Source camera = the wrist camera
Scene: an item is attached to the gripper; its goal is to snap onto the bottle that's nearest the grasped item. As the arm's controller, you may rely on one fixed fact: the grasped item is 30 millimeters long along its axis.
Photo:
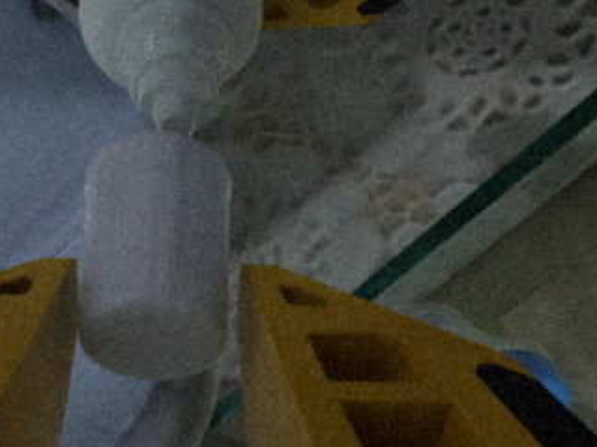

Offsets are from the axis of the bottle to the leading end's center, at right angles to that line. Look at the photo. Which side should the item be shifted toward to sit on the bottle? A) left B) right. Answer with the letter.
B
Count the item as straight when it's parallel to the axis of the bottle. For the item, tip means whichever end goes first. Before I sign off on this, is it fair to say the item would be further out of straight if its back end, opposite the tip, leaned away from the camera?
Yes
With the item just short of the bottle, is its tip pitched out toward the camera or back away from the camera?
Out toward the camera
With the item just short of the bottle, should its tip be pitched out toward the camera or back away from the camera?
Back away from the camera
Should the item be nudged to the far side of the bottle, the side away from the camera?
No
